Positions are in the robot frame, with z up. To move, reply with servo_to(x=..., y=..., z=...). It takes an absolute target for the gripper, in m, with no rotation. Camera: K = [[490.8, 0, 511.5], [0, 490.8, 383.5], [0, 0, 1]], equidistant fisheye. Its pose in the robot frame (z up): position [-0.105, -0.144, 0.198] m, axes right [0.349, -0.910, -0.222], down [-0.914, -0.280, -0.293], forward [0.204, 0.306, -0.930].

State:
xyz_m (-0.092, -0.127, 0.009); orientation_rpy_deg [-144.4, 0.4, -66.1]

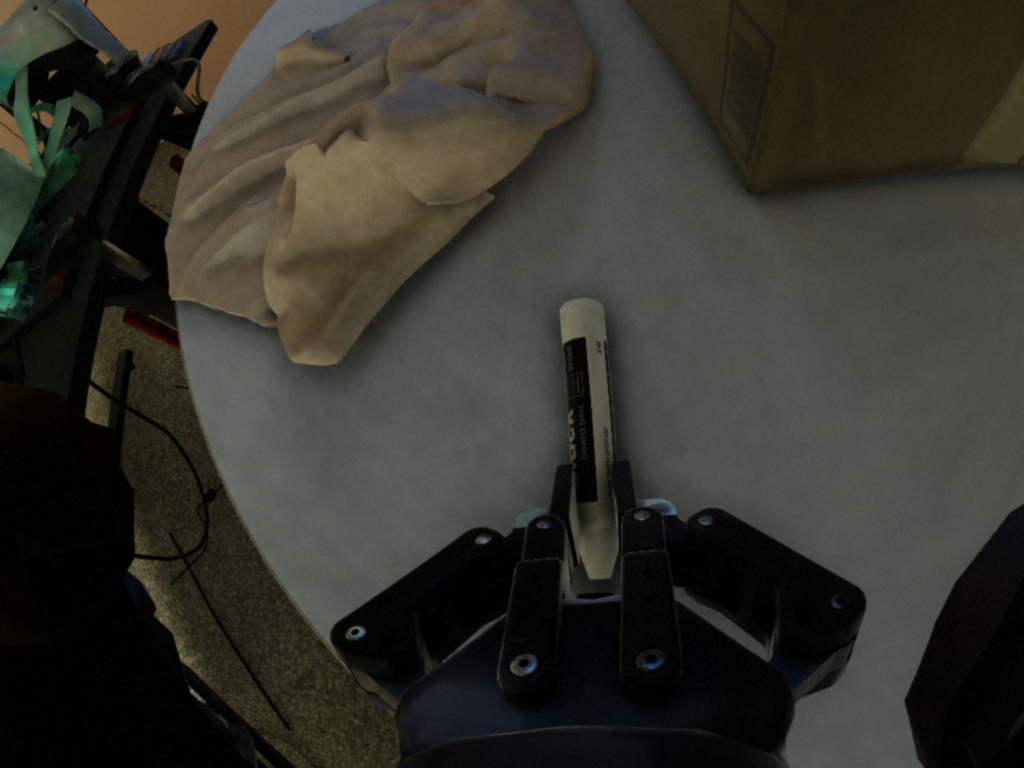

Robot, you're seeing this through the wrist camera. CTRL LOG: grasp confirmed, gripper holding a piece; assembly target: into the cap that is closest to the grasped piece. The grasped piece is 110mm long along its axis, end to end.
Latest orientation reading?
[-144.4, 0.4, -66.1]
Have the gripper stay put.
servo_to(x=-0.092, y=-0.127, z=0.009)
